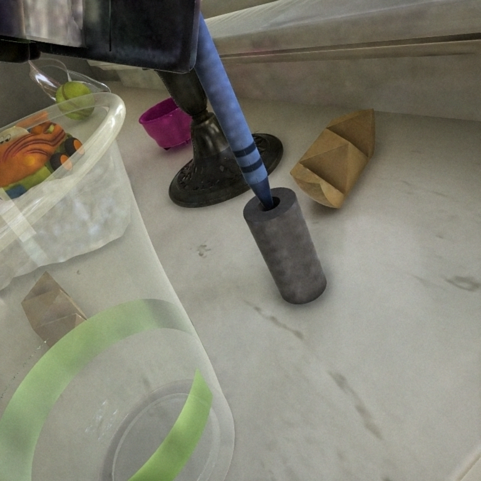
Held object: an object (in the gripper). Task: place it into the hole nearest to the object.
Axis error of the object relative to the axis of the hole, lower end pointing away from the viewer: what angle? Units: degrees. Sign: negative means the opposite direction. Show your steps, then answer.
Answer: Lower end at (269, 206)
50 mm back along its center line: (209, 70)
If it were straight, that would be at (212, 69)
The difference has a component of 0.6 px away from the viewer
At about 0.72 px/mm, that's 0.6 / 0.72 = 0.8 mm
Its upper end leans asin(0.8 / 50) = 1° that way, so its lower end points toward the viewer
=> -1

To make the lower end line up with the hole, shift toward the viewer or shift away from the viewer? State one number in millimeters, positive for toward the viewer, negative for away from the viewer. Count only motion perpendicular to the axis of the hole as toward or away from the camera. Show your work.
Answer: Lower end at (269, 206), hole at (268, 203)
Gap along the axis ≈ 2.3 mm
Pushed straight in, it lands at (271, 211)
Its miss has a component of 7.5 px toward the viewer
Scale that way ≈ 1.42 px/mm
Offset = 7.5 / 1.42 = 5.3 mm
=> -5.3
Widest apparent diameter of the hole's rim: 24 px
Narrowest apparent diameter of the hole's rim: 12 px
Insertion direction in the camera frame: [0.37, 0.73, 0.57]
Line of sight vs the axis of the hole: 59 degrees
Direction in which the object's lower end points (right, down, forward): [0.38, 0.74, 0.55]
